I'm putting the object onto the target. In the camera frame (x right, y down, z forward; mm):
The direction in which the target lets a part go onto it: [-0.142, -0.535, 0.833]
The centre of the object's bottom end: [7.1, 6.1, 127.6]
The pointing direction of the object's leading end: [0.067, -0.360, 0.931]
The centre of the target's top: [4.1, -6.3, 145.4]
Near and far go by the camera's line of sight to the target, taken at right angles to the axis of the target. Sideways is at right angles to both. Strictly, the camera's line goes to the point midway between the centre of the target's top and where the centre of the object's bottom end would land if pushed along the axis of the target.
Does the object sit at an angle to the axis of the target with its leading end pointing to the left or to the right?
Right
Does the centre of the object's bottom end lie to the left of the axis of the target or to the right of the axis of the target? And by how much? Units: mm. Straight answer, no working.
0 mm
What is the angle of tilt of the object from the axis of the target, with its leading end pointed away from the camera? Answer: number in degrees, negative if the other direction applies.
+15
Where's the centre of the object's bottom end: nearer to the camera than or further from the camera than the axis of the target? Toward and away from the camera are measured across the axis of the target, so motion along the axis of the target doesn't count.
Further
